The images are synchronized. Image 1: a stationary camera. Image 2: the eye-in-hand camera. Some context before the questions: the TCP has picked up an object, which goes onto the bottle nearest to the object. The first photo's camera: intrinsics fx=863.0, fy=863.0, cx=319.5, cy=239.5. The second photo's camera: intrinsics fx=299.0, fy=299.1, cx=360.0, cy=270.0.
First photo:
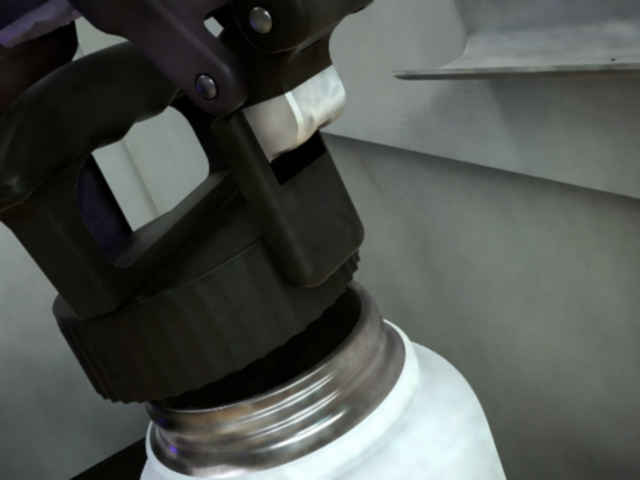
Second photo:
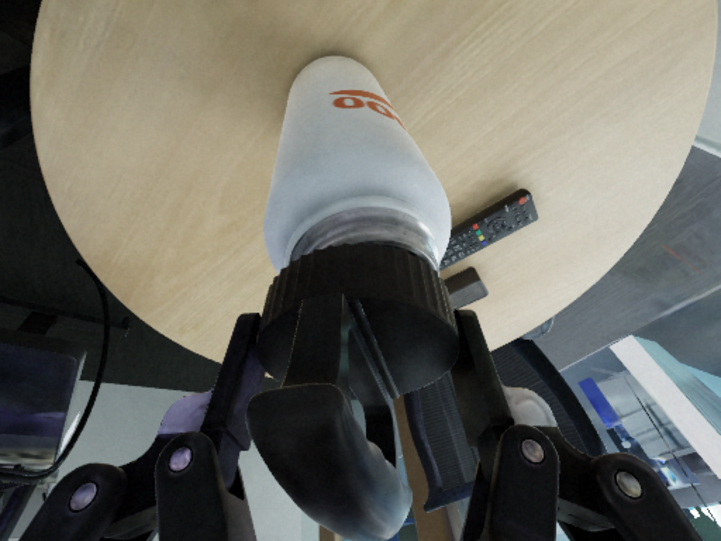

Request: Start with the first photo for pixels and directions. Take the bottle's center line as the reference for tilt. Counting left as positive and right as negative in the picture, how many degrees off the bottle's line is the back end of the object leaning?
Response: 5°

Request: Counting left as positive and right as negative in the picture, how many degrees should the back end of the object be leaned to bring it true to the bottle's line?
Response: -5°

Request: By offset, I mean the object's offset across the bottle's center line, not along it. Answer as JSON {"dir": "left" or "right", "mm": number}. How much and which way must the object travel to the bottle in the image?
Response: {"dir": "right", "mm": 3.7}

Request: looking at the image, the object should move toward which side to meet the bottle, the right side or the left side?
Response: the right side

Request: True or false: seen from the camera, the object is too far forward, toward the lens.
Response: False

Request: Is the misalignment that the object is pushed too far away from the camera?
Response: Yes

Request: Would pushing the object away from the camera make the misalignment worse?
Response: Yes

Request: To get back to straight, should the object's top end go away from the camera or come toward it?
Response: Toward
